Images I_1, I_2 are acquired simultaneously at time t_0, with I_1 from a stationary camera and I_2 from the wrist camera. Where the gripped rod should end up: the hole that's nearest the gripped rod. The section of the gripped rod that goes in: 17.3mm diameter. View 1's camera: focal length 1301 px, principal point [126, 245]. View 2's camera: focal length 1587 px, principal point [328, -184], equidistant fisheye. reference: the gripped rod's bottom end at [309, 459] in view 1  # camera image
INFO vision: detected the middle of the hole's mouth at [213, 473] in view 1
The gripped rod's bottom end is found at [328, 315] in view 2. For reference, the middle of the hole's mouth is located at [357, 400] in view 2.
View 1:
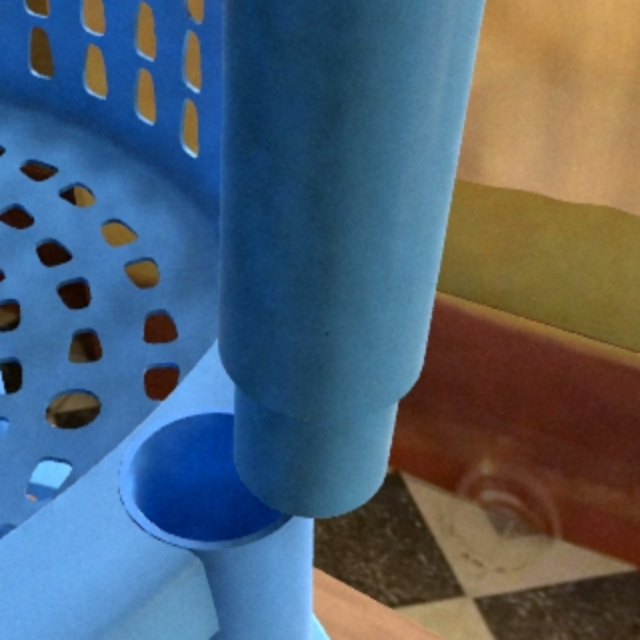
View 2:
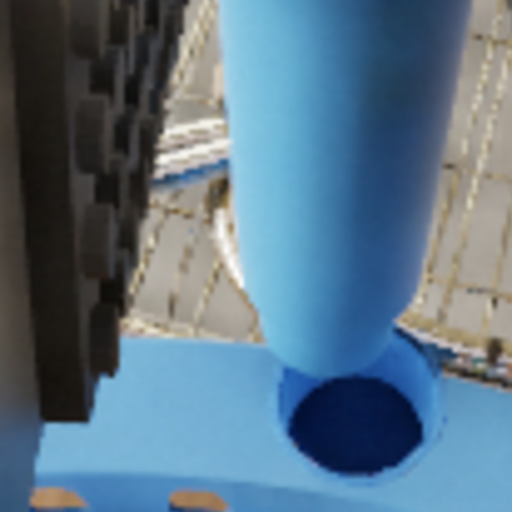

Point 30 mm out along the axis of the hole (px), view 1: [196, 274]
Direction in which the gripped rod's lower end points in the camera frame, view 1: [0.03, 0.75, 0.66]
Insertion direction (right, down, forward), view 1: [0.10, 0.79, 0.61]
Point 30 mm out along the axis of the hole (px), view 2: [361, 341]
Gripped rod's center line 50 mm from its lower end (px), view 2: [338, 138]
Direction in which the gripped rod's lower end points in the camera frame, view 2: [-0.02, 0.62, 0.78]
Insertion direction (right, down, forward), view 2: [0.00, 0.55, 0.83]
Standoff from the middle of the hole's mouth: 3.2 mm
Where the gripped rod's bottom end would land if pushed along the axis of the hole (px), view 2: [328, 322]
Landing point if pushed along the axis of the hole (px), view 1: [309, 478]
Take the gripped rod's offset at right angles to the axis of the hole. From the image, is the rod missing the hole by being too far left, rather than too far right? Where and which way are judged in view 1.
No
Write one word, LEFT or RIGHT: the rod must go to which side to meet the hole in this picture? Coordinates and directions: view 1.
LEFT
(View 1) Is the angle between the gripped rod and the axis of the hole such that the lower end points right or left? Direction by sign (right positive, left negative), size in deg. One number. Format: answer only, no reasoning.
-4
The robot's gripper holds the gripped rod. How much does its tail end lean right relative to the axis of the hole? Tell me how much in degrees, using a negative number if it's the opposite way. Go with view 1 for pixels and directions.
4
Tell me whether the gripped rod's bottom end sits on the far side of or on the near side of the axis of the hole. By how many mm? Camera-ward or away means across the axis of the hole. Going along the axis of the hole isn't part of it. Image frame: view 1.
Near side, 1.3 mm
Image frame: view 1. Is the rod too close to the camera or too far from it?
Too close
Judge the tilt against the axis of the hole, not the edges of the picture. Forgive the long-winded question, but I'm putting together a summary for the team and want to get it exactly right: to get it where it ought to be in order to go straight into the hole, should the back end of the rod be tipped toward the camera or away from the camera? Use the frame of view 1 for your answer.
Away
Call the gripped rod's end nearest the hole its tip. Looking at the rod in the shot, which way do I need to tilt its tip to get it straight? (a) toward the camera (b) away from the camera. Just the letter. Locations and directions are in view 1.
a
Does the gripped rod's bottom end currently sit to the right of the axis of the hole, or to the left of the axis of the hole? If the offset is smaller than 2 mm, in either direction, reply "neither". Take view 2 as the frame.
Left
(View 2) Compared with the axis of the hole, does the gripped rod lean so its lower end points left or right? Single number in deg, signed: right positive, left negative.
-1
